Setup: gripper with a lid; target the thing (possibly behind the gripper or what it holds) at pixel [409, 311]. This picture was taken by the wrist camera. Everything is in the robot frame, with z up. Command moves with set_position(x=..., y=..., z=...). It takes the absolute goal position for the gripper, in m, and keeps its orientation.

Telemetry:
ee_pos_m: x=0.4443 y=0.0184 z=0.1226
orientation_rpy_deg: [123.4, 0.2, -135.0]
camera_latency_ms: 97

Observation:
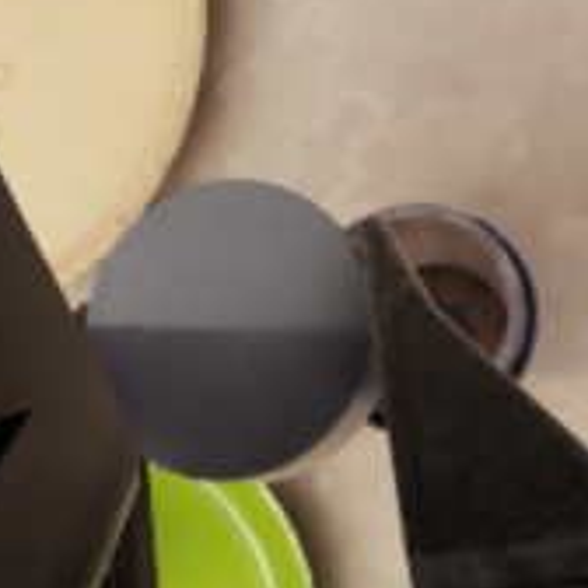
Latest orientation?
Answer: [123.4, 0.2, -135.0]

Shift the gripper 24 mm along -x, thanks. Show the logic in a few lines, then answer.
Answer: Now at x=0.4443 y=0.0184 z=0.1226
Move by x=-0.0240 y=0.0000 z=0.0000
x: 0.4443 - 0.0240 = 0.4203
y: 0.0184 + 0.0000 = 0.0184
z: 0.1226 + 0.0000 = 0.1226
Answer: set_position(x=0.4203, y=0.0184, z=0.1226)
